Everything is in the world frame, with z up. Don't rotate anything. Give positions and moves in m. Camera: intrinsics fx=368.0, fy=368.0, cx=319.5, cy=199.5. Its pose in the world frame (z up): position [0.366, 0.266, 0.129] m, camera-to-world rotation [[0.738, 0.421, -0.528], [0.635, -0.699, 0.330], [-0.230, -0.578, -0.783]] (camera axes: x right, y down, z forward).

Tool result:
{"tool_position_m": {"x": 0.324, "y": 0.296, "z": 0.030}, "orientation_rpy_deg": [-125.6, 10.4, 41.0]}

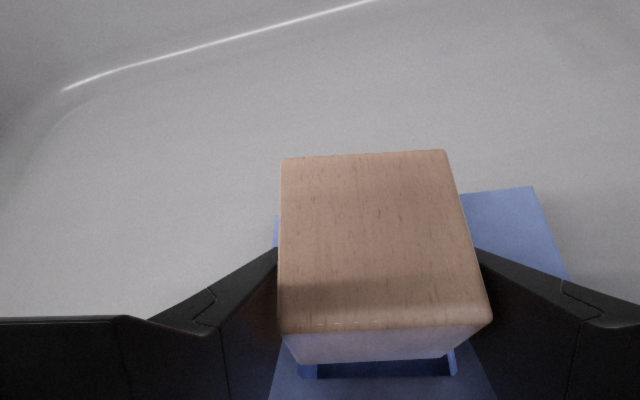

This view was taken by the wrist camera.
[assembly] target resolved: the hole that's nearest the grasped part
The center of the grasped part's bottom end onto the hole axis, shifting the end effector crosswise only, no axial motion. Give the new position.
{"x": 0.326, "y": 0.296, "z": 0.030}
